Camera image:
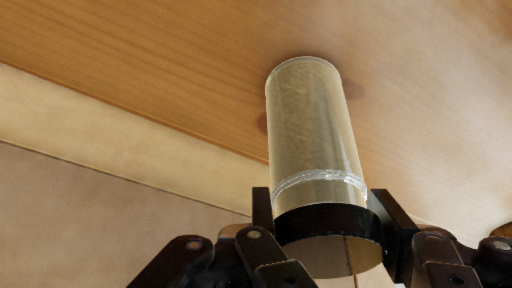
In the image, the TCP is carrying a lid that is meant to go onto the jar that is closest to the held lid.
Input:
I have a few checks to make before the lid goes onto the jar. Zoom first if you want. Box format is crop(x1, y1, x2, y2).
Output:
crop(220, 88, 420, 288)
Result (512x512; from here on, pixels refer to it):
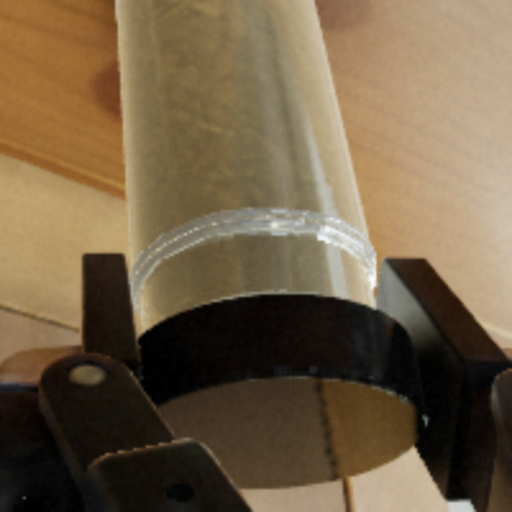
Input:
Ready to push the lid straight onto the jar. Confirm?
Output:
Not yet. Move the lid 11.1 mm away from the camera. Then push it straight on.
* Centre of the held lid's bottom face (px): (265, 363)
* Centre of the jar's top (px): (261, 349)
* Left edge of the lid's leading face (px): (124, 375)
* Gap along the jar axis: 7.9 mm
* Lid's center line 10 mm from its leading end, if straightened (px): (274, 424)
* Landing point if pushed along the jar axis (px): (259, 319)
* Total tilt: 1°
